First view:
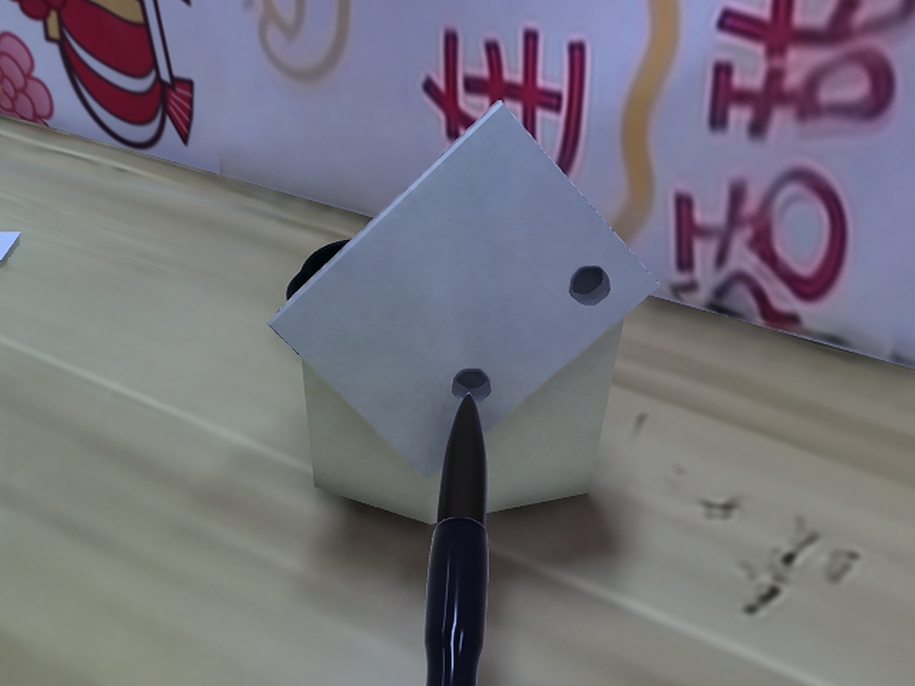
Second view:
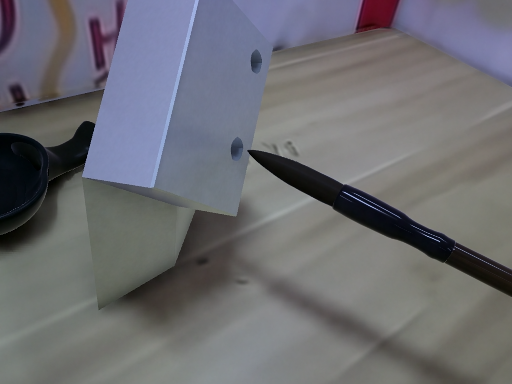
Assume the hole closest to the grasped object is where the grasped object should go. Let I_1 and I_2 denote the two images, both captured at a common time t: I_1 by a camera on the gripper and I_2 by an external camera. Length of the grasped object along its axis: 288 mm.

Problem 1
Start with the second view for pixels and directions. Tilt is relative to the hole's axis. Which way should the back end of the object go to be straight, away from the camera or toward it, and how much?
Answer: Toward the camera, 12 degrees.
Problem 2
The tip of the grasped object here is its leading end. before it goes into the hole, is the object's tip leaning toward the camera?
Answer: yes
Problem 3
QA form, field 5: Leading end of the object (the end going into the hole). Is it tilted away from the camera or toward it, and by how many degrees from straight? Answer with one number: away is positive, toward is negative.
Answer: -12°
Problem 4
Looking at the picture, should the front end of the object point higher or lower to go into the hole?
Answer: lower
